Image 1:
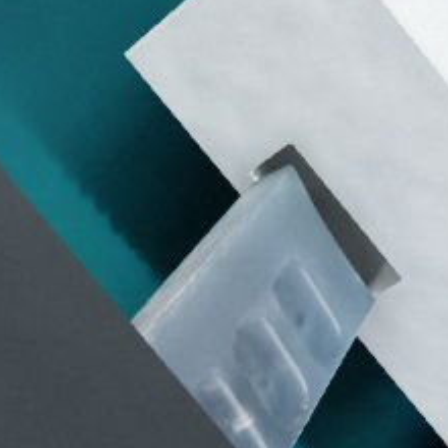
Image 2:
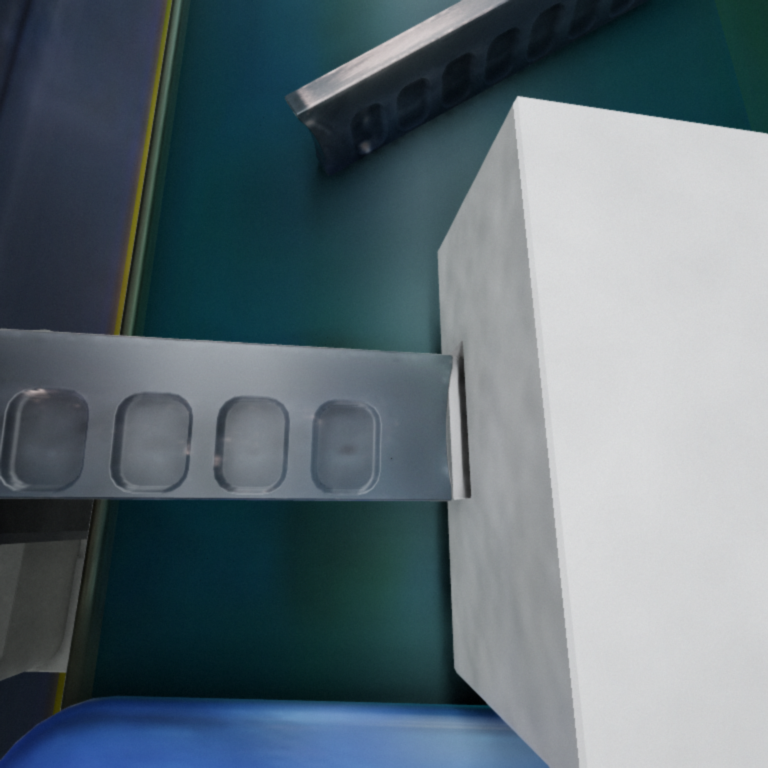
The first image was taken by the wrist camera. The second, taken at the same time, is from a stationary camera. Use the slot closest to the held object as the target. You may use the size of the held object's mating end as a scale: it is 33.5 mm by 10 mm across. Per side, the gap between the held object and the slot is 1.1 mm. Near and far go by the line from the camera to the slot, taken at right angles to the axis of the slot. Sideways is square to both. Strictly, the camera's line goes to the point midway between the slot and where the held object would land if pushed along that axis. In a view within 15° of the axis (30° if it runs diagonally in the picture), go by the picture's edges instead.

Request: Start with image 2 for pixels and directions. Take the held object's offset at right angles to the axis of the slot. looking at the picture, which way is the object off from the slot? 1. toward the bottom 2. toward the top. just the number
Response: 1

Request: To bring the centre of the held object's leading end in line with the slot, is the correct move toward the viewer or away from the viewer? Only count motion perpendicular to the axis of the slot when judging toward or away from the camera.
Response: Toward

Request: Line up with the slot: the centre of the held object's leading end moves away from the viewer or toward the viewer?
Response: Toward

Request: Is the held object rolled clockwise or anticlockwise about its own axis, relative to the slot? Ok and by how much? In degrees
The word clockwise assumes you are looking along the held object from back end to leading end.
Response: Clockwise, 8.5°
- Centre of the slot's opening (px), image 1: (325, 226)
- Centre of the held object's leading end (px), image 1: (315, 241)
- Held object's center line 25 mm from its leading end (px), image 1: (272, 301)
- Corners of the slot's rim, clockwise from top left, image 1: (248, 173), (290, 142), (403, 279), (358, 306)
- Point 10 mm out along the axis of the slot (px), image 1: (309, 248)
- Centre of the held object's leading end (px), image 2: (446, 427)
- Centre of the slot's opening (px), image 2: (458, 420)
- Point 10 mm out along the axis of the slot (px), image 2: (416, 419)
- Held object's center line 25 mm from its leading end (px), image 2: (341, 423)
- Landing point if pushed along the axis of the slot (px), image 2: (454, 427)
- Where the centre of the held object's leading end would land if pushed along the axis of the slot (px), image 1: (318, 237)

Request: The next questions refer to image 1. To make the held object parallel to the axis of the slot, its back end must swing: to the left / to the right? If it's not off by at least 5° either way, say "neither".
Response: neither
